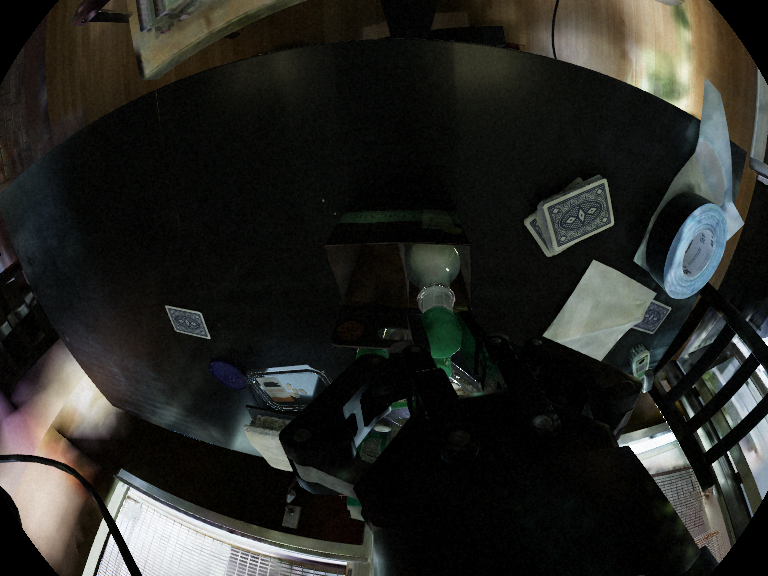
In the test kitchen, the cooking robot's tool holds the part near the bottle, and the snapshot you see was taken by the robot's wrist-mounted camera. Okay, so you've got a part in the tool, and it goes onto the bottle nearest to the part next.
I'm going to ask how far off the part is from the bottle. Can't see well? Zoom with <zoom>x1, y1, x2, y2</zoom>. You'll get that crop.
<zoom>390, 270, 490, 370</zoom>
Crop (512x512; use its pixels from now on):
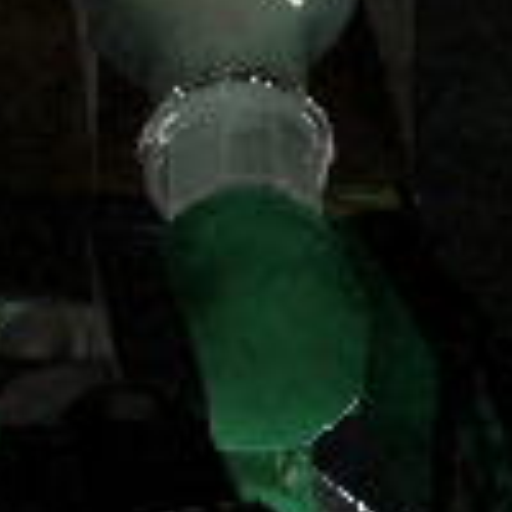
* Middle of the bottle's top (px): x=243, y=236
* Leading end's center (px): x=240, y=279
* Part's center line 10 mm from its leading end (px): x=256, y=326
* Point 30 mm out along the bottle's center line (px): x=259, y=406
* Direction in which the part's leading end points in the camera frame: [-0.03, -0.43, 0.90]
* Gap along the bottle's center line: 12.6 mm
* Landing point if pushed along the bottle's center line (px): x=234, y=212
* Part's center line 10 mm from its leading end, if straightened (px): x=245, y=336
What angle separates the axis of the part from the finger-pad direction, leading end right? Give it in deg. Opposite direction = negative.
0
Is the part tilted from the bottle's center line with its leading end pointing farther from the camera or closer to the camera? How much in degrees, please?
8 deg farther
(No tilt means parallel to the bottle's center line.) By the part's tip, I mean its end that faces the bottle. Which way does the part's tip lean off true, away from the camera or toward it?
Away
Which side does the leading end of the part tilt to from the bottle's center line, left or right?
Left
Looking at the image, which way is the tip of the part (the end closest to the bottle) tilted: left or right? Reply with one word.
left
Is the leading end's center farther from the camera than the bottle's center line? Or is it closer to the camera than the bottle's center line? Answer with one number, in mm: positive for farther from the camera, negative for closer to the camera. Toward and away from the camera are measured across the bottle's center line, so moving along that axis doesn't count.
-4.0
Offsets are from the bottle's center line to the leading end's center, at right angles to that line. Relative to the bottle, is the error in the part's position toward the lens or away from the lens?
Toward the lens
